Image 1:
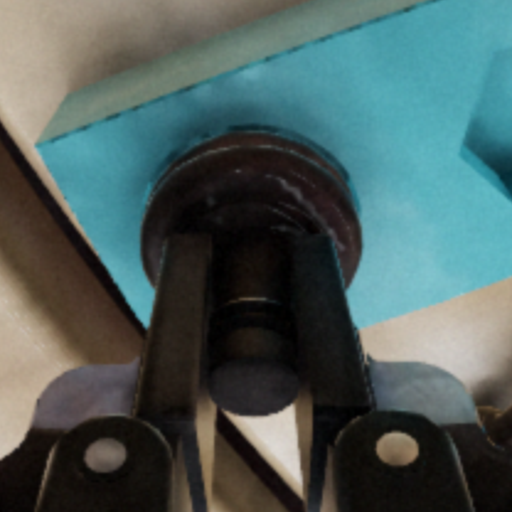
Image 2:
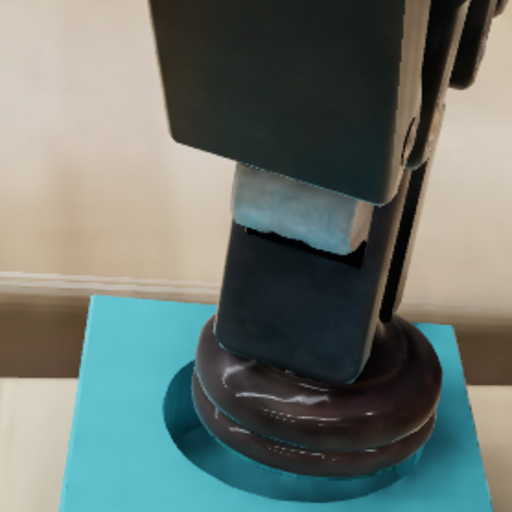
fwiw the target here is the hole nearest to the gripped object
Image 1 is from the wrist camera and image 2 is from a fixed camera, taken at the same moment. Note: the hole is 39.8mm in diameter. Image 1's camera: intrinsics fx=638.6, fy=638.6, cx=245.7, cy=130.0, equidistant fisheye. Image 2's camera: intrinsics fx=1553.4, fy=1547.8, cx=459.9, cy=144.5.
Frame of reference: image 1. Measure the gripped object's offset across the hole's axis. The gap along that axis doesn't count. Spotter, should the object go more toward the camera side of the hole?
No
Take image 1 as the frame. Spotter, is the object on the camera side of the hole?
Yes
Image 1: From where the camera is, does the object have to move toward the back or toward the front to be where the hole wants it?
back
